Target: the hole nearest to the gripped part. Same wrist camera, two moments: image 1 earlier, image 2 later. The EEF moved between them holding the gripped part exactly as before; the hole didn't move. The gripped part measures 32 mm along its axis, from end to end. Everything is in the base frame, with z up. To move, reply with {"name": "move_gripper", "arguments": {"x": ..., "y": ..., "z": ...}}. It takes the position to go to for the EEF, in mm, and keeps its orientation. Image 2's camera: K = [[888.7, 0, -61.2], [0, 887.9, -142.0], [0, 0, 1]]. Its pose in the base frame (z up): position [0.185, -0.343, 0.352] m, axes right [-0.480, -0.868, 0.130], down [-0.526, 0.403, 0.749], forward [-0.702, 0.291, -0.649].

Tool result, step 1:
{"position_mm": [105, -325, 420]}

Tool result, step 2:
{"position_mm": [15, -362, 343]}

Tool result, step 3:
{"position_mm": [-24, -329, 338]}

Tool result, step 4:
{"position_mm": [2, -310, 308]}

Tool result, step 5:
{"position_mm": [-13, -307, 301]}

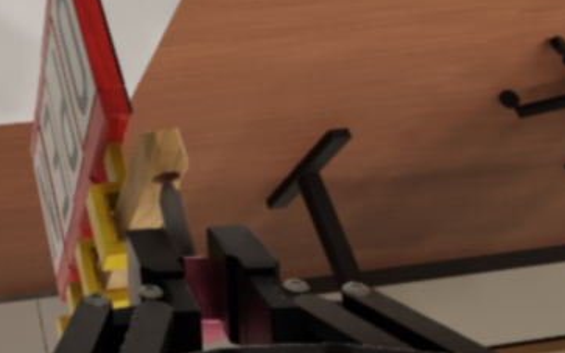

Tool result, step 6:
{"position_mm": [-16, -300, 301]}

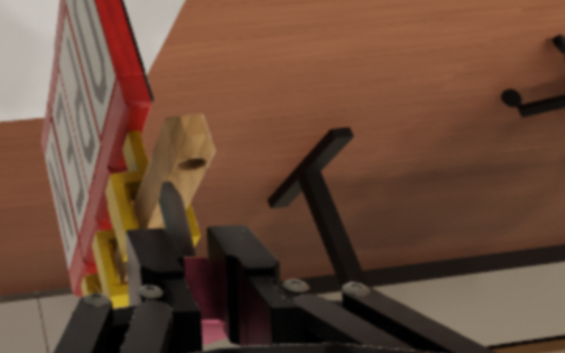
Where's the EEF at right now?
[-16, -300, 301]

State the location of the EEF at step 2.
[15, -362, 343]

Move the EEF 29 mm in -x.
{"name": "move_gripper", "arguments": {"x": -45, "y": -300, "z": 301}}
